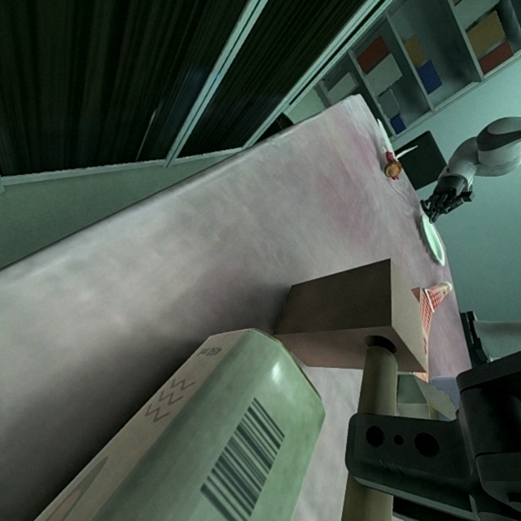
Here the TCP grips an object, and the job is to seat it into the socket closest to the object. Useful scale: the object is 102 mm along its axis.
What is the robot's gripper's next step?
Swing the object's rear end 3 deg right and 6 deg to the far side, pivoting on its leading end. Shift the object 0.9 mm left and 8.9 mm to the near side. Then slide it straight in.
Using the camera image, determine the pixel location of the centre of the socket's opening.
(380, 344)
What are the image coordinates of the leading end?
(381, 355)
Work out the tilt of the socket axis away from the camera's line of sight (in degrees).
60 deg
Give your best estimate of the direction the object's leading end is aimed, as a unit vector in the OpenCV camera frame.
[0.46, -0.58, 0.68]
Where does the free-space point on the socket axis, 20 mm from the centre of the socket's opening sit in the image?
(379, 381)
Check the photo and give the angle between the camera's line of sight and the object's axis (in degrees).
56 deg
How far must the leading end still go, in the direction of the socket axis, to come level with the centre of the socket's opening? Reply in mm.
1.4 mm
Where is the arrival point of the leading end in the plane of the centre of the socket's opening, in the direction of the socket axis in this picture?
(381, 353)
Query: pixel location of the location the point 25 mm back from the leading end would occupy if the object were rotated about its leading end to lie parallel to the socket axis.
(381, 402)
